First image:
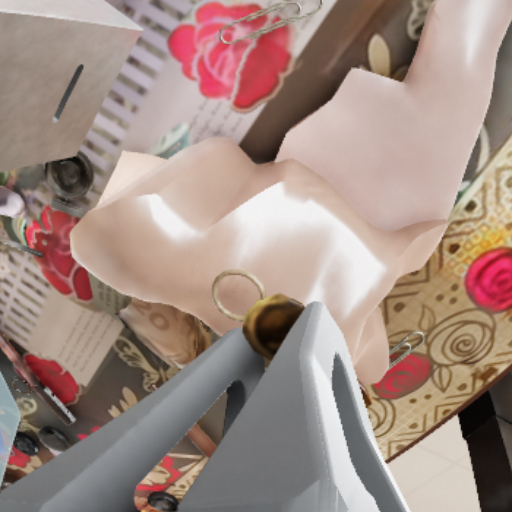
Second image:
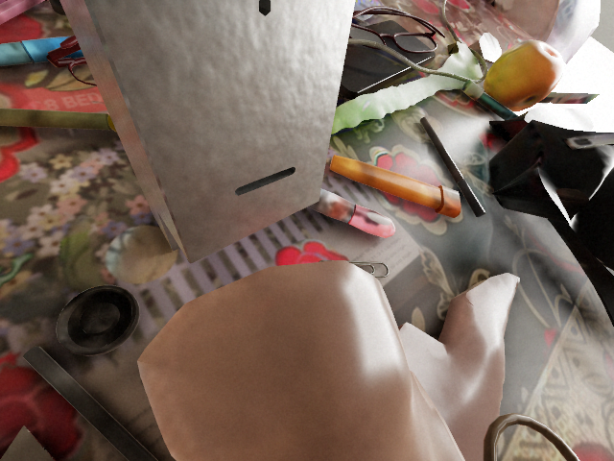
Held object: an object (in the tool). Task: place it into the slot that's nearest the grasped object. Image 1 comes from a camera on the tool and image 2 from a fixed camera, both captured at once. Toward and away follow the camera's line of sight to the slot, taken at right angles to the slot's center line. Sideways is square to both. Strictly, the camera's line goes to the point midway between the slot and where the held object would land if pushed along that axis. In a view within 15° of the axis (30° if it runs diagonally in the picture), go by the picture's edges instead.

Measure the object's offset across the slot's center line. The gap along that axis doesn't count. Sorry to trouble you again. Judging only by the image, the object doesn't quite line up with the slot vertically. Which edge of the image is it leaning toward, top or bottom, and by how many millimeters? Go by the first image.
Bottom, 9 mm
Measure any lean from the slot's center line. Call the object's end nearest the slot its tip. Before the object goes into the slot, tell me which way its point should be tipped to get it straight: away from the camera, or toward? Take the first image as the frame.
Away
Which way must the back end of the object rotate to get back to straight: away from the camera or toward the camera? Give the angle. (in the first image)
Toward the camera, 4.0°
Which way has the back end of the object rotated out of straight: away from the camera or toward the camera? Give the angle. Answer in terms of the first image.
Away from the camera, 4.0°
